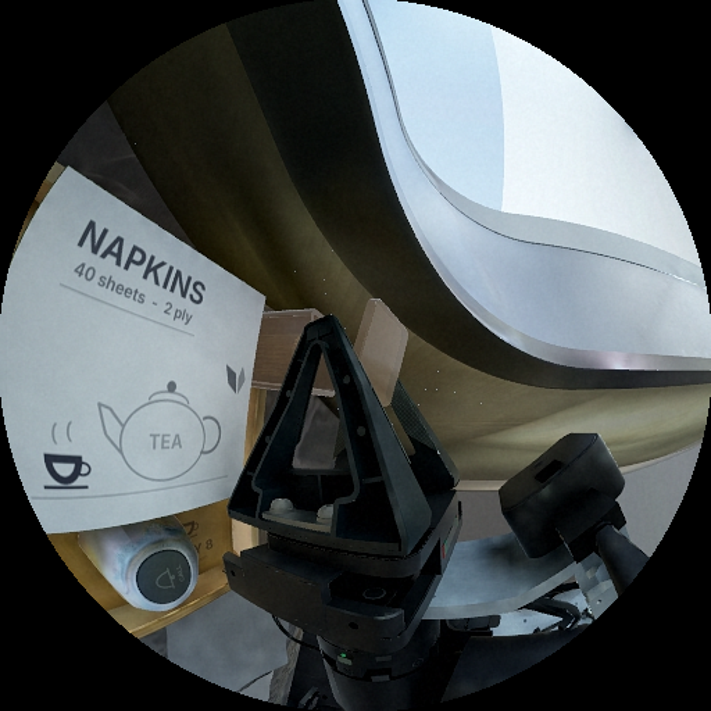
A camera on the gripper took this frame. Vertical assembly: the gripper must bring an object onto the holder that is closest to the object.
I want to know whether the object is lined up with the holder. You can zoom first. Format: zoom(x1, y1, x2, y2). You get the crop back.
zoom(220, 170, 460, 410)
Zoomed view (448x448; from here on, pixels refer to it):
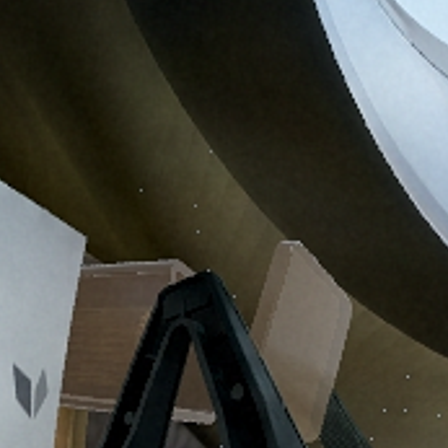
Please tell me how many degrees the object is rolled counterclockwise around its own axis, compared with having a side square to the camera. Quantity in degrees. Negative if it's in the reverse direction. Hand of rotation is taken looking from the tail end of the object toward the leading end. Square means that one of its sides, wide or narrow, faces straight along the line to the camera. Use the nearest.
-11
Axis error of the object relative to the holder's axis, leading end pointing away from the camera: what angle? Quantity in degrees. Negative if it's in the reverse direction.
+15
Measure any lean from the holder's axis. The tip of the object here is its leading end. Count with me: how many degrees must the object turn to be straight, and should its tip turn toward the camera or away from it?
15 degrees, toward the camera.
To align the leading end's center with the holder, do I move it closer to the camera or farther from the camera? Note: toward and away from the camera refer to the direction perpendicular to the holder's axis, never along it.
Farther
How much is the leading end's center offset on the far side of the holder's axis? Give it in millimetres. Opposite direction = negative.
-11
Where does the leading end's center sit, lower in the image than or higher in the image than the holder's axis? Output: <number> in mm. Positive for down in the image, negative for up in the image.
-1
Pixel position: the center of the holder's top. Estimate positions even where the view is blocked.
(196, 349)
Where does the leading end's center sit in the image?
(294, 350)
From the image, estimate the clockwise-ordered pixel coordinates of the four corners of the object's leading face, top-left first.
(278, 233), (342, 302), (305, 441), (223, 421)
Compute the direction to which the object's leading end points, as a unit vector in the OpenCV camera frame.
[-0.83, -0.16, 0.53]
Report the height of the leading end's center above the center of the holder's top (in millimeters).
29
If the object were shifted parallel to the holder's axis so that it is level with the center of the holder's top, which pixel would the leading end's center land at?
(178, 346)
